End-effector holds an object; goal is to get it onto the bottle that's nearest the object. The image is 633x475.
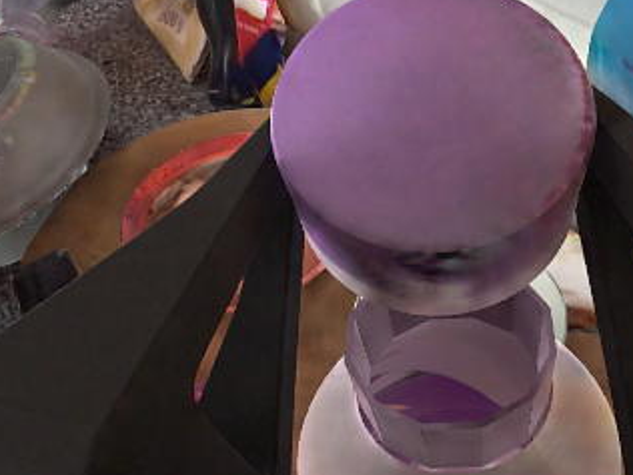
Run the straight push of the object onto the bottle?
No. Swing the object's tail end 18° farther from the camera, pivoting on its bottom. Move the object 12.1 mm closer to the camera. Then slide it straight on.
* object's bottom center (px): [436, 181]
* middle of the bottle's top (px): [449, 337]
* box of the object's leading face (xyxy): [297, 67, 575, 316]
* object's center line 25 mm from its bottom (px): [432, 107]
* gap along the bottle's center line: 34.7 mm
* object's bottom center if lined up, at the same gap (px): [439, 234]
